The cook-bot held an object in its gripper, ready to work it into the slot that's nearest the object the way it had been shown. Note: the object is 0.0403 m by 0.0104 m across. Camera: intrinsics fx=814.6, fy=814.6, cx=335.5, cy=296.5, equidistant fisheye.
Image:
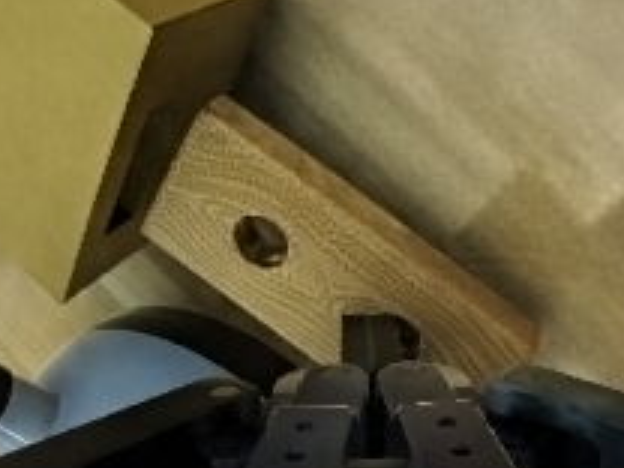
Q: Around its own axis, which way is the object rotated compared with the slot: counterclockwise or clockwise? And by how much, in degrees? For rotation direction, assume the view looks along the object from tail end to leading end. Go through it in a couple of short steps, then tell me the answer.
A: Across its leading end, its midline runs from (148, 221) to (210, 98)
Matched to the slot, that would run from (151, 219) to (207, 100)
So it's rolled about 3° clockwise
Answer: Clockwise, 3 deg

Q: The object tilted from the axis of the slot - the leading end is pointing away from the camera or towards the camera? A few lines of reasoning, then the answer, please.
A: If it were straight, the object would be seen about 71° from end-on
It's seen about 78° from end-on
Its tail end leans 78 - 71 = 7° away from the camera, so its leading end points towards the camera
Answer: Towards

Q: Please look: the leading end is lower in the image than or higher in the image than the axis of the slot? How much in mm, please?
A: Higher, 6.2 mm

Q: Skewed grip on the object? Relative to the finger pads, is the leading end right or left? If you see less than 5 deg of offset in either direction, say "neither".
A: Left

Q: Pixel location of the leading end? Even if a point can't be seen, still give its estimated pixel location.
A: (177, 164)

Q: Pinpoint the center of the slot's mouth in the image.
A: (140, 168)

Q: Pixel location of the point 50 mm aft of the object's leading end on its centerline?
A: (353, 292)

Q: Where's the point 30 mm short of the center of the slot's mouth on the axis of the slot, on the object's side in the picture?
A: (236, 250)

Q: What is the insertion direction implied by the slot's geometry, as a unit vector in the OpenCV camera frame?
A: [-0.76, -0.64, 0.08]

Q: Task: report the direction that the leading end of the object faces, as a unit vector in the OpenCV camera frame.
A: [-0.81, -0.59, -0.05]

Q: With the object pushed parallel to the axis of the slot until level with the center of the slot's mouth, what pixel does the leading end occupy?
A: (158, 148)

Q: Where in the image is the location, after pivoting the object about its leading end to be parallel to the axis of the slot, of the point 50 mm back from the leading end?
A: (343, 304)
